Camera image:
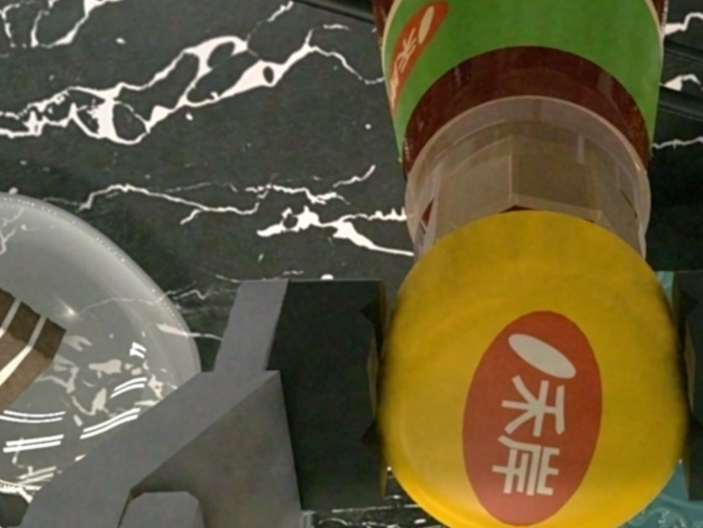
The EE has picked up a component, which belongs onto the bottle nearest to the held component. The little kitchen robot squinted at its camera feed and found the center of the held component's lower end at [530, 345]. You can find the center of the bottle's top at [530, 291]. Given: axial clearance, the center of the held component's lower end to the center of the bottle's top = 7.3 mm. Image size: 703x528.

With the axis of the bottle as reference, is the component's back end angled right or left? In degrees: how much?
0°

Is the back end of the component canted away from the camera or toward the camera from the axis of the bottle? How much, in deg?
toward, 12°

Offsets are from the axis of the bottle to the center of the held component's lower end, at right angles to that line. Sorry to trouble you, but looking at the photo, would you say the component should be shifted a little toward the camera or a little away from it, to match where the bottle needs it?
toward

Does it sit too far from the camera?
Yes.

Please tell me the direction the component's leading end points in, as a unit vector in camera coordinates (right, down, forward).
[0.03, -0.31, 0.95]

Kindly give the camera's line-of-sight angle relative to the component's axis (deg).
25°

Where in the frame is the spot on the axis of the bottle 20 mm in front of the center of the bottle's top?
[534, 407]

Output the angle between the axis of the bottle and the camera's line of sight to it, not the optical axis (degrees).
35°

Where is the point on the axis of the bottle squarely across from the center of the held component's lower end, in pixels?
[532, 330]

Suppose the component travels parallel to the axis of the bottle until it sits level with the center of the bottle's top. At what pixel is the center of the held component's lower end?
[529, 305]

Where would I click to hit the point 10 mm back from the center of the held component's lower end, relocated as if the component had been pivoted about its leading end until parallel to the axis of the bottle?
[533, 405]
